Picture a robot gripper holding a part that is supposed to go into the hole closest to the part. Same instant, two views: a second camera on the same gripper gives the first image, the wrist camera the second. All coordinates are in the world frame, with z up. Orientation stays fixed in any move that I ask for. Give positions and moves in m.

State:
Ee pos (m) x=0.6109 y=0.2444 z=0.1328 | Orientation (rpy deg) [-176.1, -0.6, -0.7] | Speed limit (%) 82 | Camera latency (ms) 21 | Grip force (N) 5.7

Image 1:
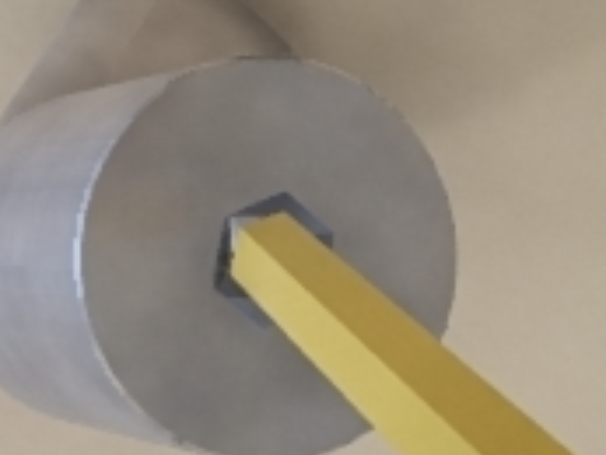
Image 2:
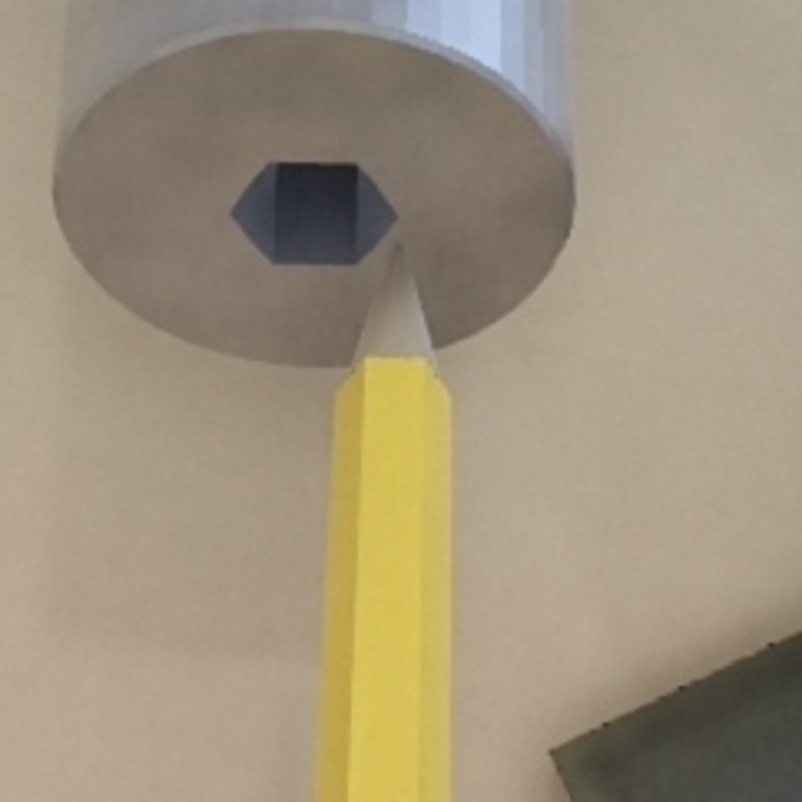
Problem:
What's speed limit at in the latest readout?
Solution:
82%
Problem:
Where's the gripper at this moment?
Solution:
x=0.6109 y=0.2444 z=0.1328
